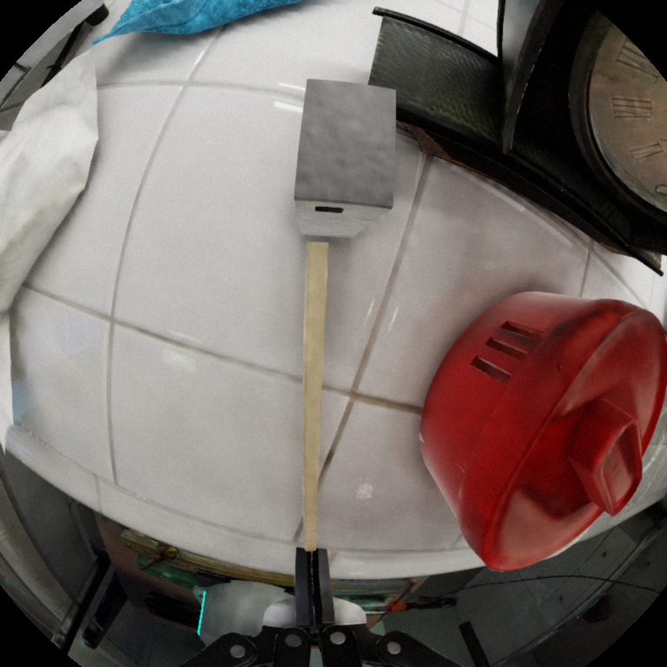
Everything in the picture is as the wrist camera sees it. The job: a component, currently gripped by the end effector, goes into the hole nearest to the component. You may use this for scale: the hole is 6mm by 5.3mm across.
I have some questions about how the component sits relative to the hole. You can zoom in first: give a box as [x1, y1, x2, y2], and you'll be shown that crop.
[200, 180, 430, 410]
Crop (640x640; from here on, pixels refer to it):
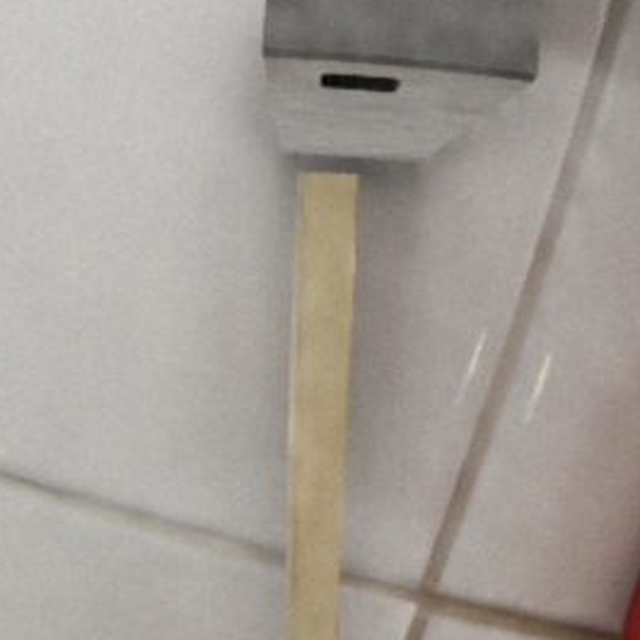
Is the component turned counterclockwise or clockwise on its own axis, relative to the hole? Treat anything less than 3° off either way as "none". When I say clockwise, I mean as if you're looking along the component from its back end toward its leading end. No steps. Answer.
clockwise
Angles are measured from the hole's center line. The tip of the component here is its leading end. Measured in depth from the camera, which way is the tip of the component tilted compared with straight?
Toward the camera
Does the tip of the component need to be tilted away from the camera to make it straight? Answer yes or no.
yes
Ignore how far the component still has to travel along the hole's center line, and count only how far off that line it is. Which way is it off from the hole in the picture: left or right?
Left
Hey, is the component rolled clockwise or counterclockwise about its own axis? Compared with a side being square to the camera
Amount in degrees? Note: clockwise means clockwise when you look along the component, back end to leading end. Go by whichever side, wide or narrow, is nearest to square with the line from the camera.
11.9° clockwise
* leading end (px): (327, 173)
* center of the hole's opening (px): (359, 83)
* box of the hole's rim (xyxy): [319, 72, 403, 93]
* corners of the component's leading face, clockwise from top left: (296, 171), (349, 173), (361, 175), (304, 172)
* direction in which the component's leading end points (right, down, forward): [0.06, -0.94, -0.33]
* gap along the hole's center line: 6.9 mm
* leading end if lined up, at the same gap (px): (353, 171)
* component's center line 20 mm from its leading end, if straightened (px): (312, 422)
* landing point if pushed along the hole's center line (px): (333, 88)
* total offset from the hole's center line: 3.2 mm
